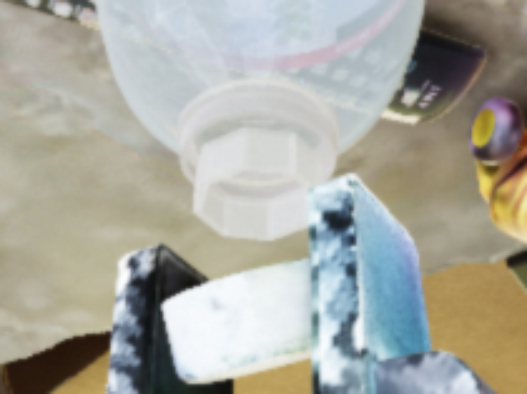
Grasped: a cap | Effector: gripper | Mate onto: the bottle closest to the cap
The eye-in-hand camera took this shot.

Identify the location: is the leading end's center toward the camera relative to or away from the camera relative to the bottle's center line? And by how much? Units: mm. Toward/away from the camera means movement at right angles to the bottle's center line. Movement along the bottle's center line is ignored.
13 mm toward
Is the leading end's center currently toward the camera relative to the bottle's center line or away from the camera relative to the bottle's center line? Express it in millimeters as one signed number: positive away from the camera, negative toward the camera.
-13
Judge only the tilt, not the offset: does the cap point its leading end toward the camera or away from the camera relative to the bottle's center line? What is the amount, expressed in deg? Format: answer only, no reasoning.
24 deg toward
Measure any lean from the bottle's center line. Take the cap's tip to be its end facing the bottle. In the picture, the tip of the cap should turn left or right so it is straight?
right
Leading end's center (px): (258, 282)
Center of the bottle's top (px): (257, 204)
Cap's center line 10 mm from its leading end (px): (275, 355)
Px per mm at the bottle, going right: 6.2
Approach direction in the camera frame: [-0.05, -0.73, 0.68]
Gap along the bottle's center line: 23 mm
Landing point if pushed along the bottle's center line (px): (260, 153)
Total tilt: 27 deg
